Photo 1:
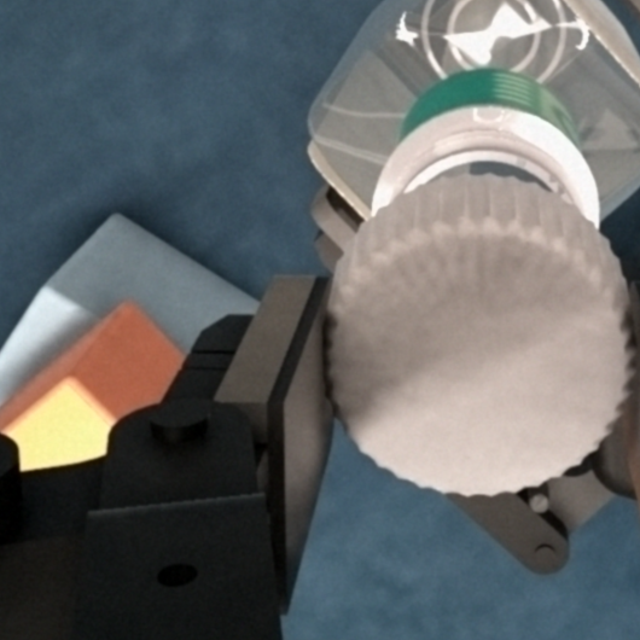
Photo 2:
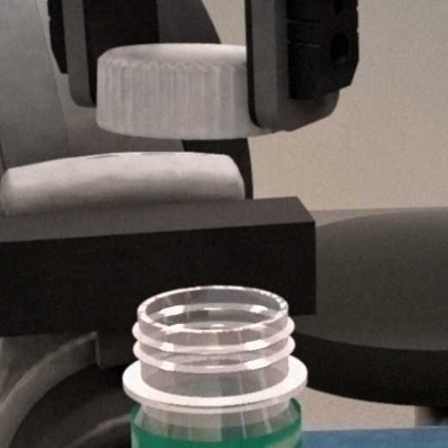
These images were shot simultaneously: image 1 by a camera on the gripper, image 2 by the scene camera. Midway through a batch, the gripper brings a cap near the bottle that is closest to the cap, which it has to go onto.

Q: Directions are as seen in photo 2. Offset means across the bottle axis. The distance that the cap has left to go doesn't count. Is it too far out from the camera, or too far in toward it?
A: Too far in toward the camera, 4.5 mm.
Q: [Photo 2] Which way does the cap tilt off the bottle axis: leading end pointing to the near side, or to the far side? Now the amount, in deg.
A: near side, 6 degrees
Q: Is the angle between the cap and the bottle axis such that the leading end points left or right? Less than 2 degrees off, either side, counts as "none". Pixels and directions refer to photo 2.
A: left
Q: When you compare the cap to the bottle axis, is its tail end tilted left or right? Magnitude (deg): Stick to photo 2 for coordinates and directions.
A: right, 3 degrees
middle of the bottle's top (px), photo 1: (484, 245)
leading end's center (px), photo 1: (478, 308)
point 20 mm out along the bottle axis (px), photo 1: (482, 293)
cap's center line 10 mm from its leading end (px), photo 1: (478, 349)
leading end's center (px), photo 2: (191, 125)
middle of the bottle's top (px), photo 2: (212, 308)
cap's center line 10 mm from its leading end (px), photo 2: (192, 74)
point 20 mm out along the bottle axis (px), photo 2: (209, 212)
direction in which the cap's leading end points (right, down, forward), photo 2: [-0.02, 0.96, 0.26]
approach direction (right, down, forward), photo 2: [0.03, 0.93, 0.36]
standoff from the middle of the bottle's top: 38.8 mm
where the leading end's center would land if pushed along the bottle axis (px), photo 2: (198, 315)
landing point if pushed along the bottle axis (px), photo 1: (484, 212)
